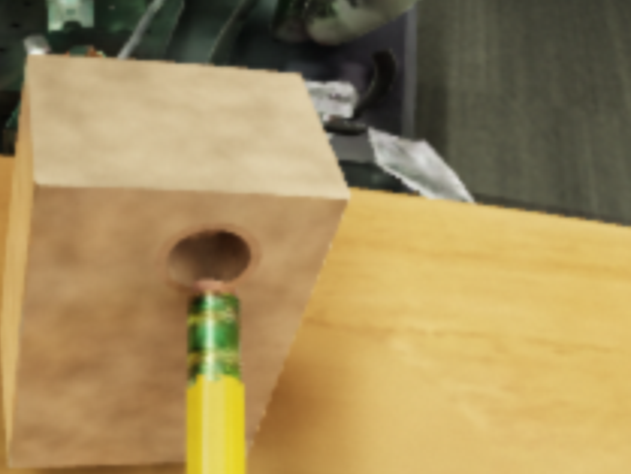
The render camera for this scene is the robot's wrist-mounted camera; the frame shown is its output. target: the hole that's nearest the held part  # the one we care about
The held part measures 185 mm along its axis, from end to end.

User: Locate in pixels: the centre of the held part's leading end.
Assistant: (214, 281)
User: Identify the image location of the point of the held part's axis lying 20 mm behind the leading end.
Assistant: (214, 395)
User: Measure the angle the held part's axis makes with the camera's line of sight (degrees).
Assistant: 60.3
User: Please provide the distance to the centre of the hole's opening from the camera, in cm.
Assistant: 15.9 cm
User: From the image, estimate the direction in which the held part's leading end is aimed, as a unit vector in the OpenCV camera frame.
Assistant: [-0.04, -0.92, 0.39]
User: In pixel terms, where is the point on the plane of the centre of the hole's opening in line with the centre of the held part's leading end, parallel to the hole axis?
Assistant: (212, 276)
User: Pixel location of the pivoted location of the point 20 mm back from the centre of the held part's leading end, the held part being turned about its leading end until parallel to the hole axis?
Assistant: (238, 376)
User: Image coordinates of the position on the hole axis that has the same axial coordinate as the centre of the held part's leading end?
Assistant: (210, 265)
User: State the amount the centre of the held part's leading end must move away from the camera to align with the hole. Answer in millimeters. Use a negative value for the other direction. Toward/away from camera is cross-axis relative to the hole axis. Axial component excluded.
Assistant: -4.0
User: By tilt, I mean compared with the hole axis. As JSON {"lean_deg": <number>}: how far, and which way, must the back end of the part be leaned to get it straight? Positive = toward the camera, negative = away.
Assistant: {"lean_deg": 12.4}
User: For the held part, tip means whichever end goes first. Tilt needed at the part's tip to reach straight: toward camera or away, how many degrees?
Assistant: Away, 12.4°
